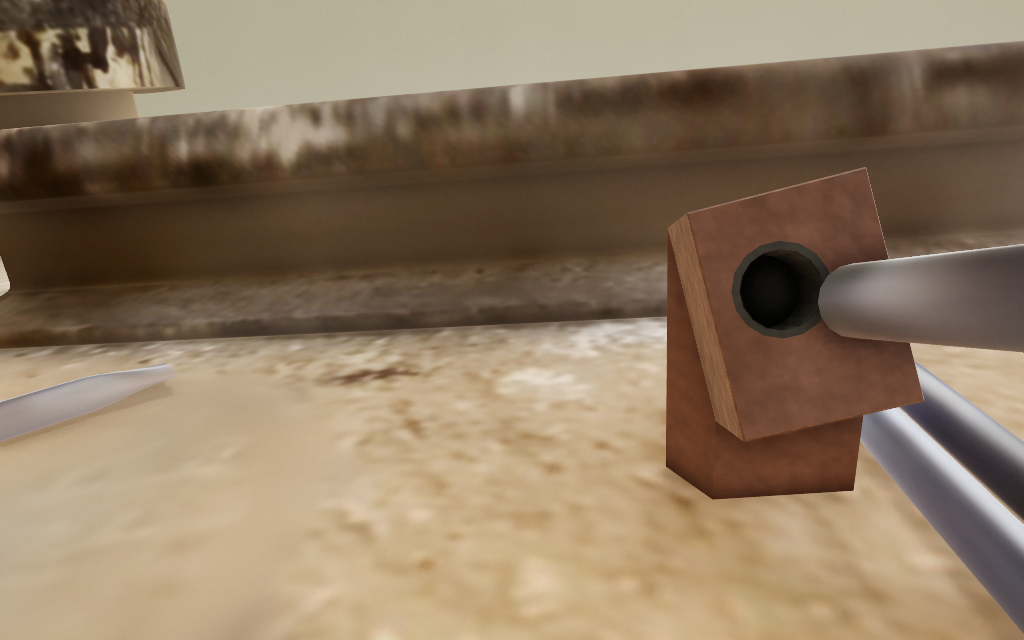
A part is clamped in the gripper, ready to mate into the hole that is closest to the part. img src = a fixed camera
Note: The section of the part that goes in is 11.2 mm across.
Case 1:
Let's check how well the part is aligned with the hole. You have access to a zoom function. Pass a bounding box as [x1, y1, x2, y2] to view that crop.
[584, 60, 1024, 500]
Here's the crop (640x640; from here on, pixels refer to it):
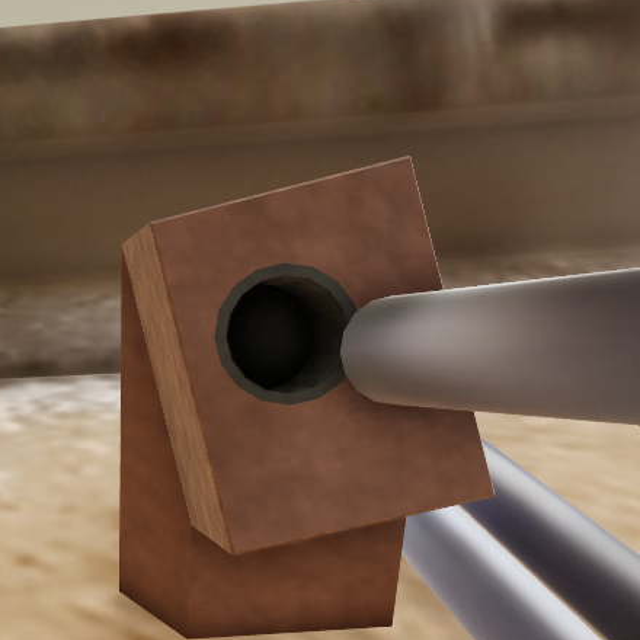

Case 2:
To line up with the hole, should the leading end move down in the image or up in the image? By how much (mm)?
up, 2.5 mm

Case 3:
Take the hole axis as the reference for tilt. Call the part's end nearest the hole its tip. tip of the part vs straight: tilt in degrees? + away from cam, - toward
-8°

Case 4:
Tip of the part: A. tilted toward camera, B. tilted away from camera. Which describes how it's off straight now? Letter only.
A

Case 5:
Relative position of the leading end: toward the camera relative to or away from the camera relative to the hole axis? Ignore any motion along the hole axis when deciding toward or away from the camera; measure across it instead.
away

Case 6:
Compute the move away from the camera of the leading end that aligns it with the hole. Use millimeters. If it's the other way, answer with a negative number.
-7.8

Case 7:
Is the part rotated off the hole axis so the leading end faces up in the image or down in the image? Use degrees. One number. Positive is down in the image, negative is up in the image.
-1

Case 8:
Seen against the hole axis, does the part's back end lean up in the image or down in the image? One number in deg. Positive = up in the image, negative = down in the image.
-1
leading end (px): (392, 350)
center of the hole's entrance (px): (287, 334)
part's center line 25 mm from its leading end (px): (588, 347)
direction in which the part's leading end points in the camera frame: [-0.05, -0.02, 1.00]
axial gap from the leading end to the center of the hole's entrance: 8.4 mm
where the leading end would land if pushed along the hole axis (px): (358, 351)
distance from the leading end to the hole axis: 8.1 mm
